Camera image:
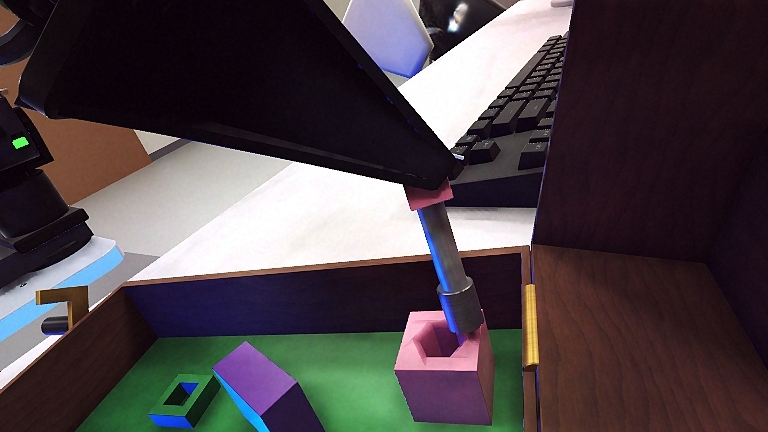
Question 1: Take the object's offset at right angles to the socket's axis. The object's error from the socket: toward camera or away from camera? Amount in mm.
Toward camera, 2.2 mm.
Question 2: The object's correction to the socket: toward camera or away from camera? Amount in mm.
Away from camera, 2.2 mm.
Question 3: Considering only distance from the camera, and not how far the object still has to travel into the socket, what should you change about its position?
Move it farther from the camera
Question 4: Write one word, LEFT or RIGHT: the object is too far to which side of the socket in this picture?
RIGHT
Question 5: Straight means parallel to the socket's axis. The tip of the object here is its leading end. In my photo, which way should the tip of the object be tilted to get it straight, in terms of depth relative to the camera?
Away from the camera
